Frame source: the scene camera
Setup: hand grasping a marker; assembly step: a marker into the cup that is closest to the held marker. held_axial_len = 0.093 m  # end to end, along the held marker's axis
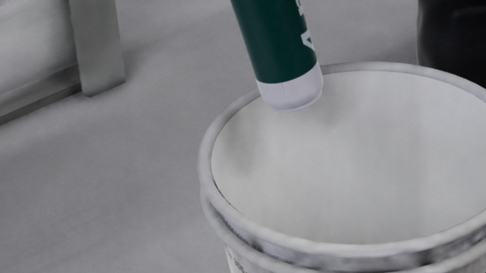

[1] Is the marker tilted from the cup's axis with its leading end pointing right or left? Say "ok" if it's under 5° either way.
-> right
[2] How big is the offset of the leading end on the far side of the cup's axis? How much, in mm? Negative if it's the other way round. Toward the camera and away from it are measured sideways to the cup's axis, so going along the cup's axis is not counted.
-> 16.7
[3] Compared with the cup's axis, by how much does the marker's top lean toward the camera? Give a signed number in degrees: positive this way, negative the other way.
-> -5
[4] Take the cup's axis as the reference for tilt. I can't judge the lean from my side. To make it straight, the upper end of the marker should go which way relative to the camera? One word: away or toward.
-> toward
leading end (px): (295, 98)
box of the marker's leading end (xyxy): [268, 84, 323, 113]
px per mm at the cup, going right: 3.7
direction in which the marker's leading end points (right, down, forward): [0.29, 0.83, 0.47]
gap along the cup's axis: 6.0 mm
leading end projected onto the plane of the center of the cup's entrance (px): (296, 116)
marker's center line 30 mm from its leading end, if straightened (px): (290, 4)
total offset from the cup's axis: 23.9 mm
